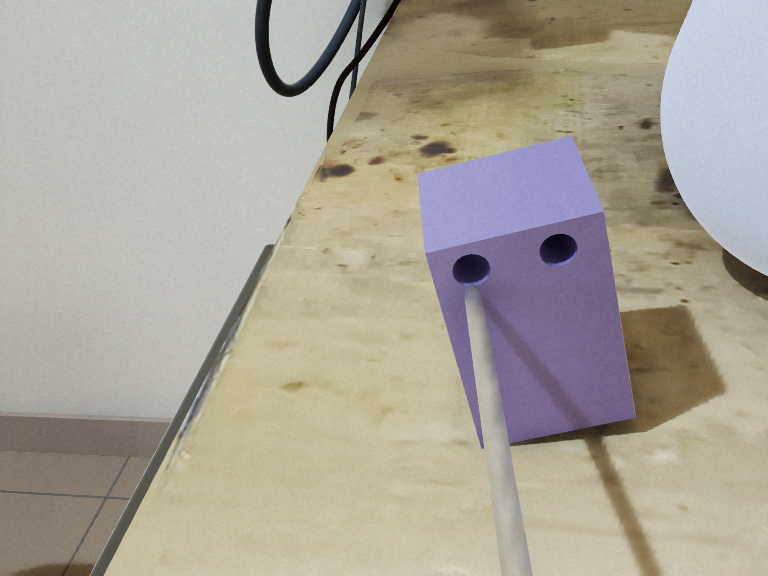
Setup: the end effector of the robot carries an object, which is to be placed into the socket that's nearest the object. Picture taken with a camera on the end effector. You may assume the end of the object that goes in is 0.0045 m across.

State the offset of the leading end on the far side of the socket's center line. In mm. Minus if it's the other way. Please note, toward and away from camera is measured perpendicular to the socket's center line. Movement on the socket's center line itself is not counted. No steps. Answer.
4.6
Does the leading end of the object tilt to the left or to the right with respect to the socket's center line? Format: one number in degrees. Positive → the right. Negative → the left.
0
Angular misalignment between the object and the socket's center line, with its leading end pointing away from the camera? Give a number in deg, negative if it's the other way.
12
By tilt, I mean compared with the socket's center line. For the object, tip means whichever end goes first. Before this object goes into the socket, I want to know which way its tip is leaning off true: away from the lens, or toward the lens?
Away from the lens
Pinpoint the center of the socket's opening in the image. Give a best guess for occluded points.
(471, 270)
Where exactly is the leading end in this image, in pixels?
(471, 286)
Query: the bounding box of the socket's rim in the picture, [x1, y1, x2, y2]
[452, 254, 490, 286]
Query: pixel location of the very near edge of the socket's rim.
(468, 254)
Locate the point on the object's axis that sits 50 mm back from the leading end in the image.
(485, 375)
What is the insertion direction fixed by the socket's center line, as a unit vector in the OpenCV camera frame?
[-0.01, -0.55, 0.83]
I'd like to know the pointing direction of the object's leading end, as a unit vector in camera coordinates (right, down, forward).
[0.03, -0.37, 0.93]
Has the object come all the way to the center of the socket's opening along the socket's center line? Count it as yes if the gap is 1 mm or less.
Yes
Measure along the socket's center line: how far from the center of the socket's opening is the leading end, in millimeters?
0.3 mm
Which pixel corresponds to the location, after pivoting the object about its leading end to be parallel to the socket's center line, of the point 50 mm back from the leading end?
(493, 416)
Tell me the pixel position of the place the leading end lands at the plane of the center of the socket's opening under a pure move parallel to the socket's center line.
(471, 285)
